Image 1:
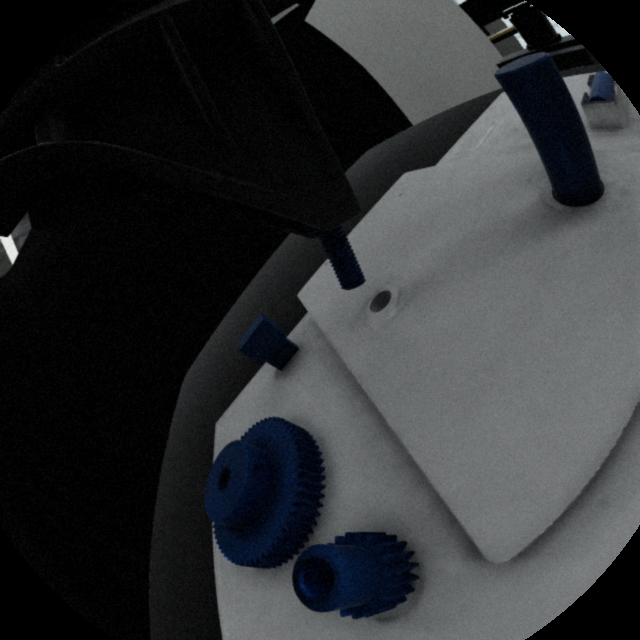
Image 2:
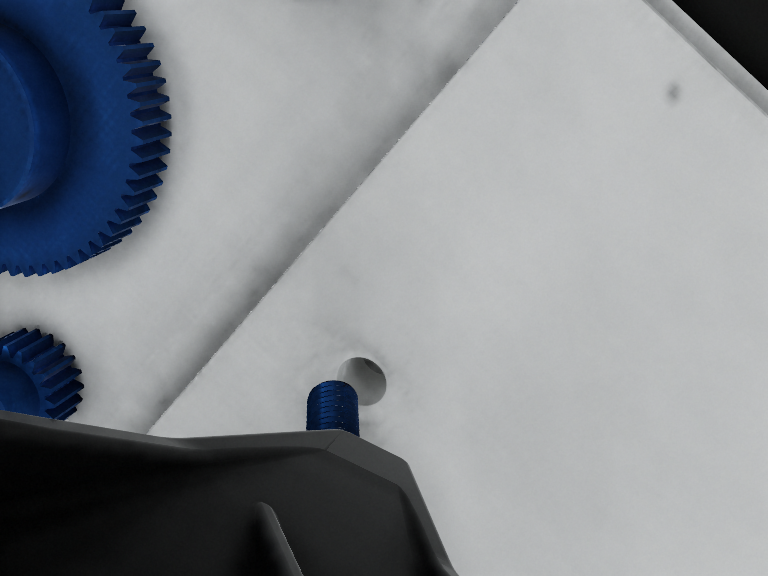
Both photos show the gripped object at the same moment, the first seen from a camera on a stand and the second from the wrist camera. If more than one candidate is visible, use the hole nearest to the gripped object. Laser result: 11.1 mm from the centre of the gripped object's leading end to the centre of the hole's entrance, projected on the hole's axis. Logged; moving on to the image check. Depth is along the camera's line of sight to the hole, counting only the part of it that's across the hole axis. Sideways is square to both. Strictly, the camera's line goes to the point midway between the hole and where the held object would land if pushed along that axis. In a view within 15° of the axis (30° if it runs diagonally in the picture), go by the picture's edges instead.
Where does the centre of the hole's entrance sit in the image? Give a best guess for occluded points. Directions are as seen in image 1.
(380, 301)
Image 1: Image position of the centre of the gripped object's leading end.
(353, 284)
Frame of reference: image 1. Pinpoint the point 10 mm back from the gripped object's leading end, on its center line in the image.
(341, 255)
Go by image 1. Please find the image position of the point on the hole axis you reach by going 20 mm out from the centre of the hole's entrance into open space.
(338, 261)
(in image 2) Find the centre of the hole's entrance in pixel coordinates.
(361, 382)
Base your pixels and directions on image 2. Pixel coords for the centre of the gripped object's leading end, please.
(332, 399)
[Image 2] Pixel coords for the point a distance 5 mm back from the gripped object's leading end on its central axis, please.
(332, 418)
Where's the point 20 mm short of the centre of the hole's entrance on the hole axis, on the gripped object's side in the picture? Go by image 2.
(319, 434)
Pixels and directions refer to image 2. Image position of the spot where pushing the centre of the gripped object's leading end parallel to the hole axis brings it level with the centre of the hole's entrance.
(354, 372)
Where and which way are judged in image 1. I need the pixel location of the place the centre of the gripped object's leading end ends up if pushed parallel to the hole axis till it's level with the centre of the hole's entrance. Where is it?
(375, 305)
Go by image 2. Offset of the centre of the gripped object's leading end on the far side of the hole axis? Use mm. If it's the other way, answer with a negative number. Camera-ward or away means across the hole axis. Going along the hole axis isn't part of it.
-0.6
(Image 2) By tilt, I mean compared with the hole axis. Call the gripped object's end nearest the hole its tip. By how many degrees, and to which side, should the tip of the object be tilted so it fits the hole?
23° to the right
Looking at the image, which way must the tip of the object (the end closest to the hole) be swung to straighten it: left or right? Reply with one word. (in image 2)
right
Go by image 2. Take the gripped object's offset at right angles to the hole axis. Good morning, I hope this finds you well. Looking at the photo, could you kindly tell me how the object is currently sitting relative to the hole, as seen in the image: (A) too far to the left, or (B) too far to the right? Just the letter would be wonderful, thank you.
A
